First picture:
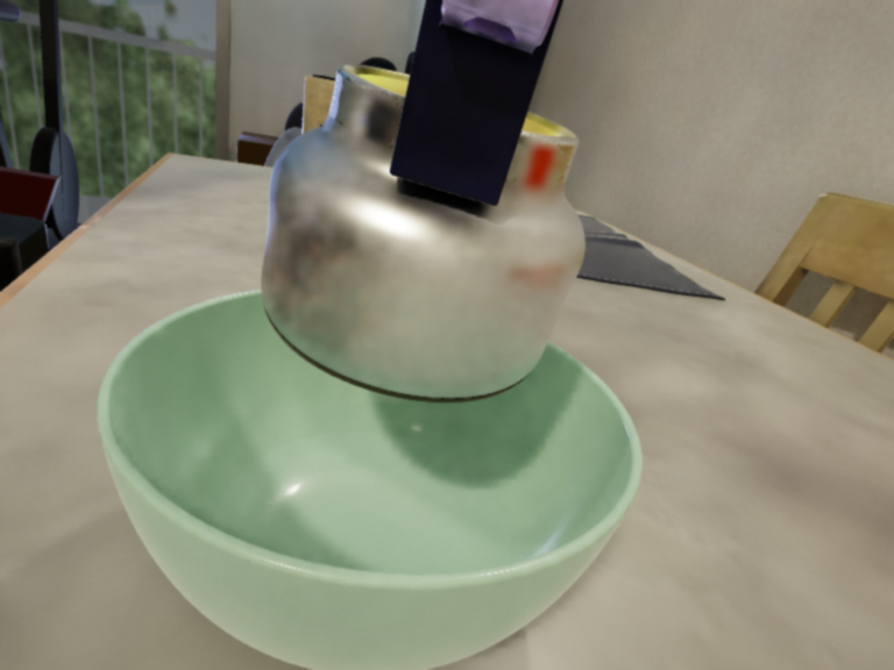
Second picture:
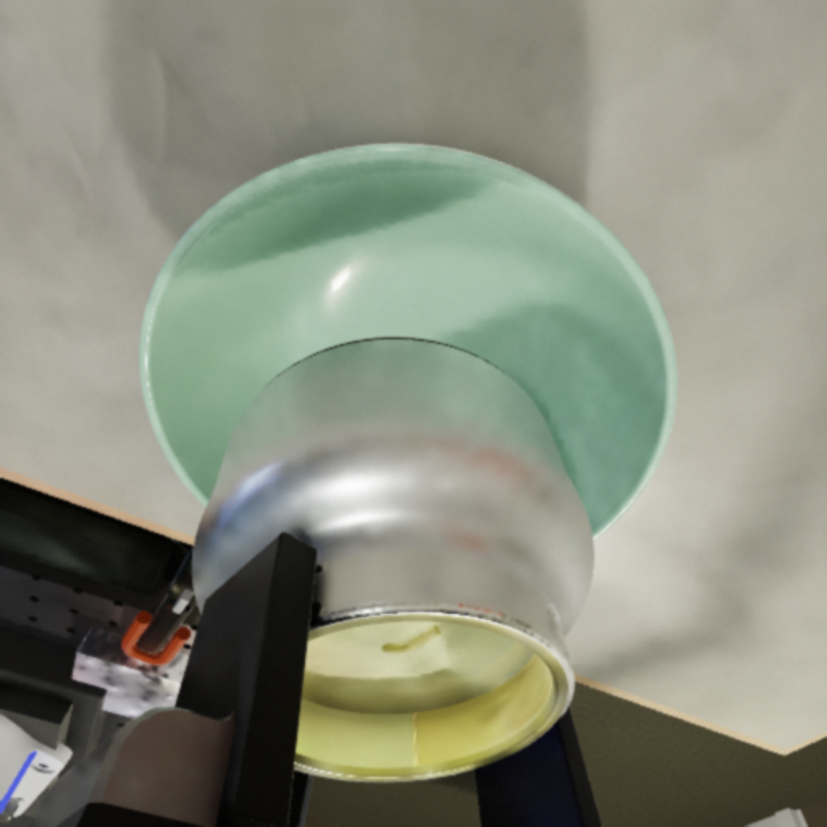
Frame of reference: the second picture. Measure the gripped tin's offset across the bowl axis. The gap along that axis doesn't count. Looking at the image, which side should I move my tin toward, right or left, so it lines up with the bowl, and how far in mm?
Right, 0.8 mm
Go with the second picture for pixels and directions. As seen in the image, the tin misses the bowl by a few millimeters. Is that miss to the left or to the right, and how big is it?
To the left, 0.8 mm
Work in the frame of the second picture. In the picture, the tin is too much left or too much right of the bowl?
Too much left
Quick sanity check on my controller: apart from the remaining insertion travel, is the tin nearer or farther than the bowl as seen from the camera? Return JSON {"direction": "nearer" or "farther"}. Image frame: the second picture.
{"direction": "nearer"}
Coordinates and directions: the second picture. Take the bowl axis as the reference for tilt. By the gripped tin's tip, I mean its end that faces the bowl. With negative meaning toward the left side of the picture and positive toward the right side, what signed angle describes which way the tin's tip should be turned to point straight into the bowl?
+8°
